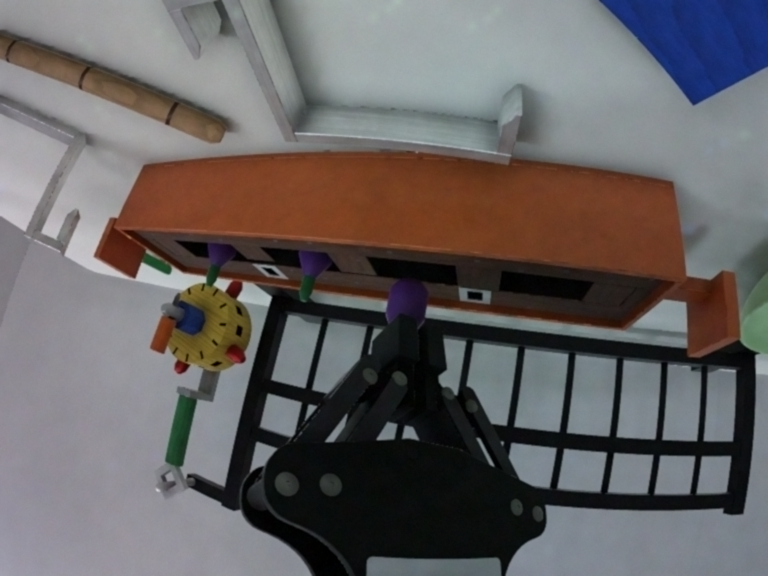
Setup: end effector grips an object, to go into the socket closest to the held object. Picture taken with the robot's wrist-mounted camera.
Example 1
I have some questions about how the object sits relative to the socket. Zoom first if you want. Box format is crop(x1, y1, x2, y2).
crop(360, 220, 520, 380)
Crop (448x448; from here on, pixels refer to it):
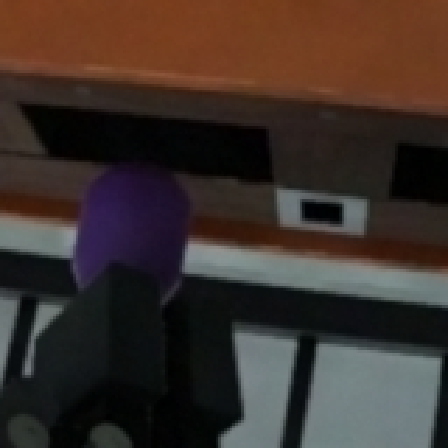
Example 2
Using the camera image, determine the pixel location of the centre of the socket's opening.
[147, 145]
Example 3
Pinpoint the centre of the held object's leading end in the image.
[143, 179]
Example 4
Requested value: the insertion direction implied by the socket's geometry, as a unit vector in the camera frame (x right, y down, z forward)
[0.20, -0.93, 0.32]
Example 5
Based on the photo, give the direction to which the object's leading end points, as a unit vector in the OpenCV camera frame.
[0.20, -0.88, 0.43]
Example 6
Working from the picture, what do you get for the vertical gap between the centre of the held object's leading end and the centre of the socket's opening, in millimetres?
6.4
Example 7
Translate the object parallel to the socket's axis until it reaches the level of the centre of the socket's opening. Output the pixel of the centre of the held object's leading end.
[151, 138]
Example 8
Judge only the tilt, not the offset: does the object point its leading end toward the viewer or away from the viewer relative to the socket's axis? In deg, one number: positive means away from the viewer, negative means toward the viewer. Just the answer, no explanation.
7
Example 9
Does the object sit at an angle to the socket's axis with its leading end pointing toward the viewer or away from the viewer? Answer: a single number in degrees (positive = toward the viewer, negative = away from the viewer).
-7
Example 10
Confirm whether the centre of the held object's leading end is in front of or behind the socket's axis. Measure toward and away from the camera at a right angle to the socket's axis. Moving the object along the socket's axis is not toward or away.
In front
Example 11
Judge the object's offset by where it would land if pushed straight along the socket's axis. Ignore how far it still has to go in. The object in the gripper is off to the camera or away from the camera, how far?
To the camera, 3.1 mm.
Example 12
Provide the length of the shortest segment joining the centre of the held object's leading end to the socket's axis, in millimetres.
3.1
